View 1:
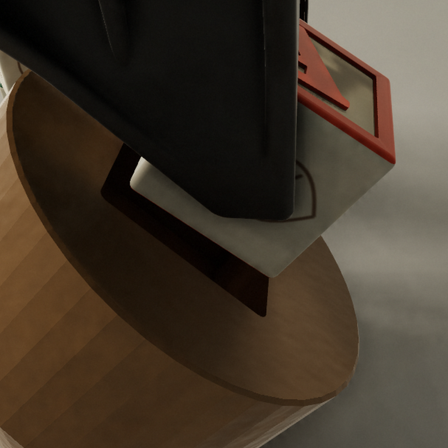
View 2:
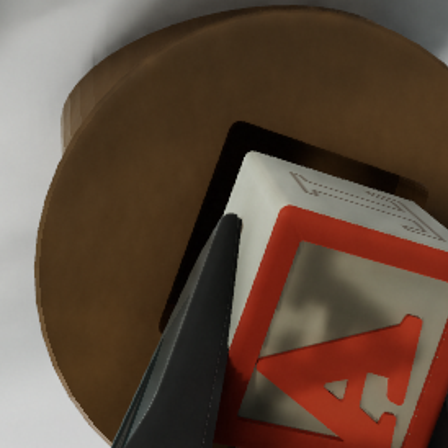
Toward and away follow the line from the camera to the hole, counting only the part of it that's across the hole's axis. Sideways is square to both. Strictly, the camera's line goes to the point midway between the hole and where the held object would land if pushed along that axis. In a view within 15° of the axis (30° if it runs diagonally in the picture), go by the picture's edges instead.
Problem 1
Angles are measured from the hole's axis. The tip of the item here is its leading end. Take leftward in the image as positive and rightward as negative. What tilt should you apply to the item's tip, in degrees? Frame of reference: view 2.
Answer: -3°
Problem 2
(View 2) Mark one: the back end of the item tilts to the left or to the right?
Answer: right
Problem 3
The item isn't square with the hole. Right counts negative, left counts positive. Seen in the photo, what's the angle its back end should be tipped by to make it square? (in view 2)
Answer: 3°
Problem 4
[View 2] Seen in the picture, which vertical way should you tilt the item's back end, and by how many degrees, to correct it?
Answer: Up, 6°
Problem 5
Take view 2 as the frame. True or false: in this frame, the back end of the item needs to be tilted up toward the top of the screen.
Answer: True
